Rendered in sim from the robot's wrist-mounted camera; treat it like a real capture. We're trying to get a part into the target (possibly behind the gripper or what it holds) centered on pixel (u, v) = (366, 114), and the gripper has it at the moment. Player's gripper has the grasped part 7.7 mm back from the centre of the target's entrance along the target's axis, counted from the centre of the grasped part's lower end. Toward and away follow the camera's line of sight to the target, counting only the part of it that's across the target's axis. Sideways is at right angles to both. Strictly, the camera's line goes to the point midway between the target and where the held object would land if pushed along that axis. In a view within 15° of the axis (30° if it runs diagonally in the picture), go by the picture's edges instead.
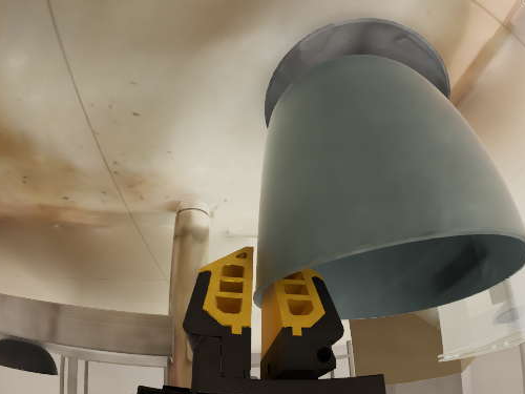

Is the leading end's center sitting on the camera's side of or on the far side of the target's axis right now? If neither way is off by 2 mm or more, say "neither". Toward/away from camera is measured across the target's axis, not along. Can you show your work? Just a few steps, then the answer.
Leading end at (357, 131), target at (366, 114)
Gap along the axis ≈ 7.7 mm
Pushed straight in, it lands at (354, 126)
Its miss has a component of 5.1 px away from the camera
Scale that way ≈ 0.84 px/mm
Offset = 5.1 / 0.84 = 6.1 mm
=> far side

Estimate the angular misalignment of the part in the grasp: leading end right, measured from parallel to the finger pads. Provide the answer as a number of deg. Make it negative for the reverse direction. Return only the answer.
-1
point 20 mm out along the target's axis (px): (374, 128)
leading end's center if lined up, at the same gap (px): (369, 119)
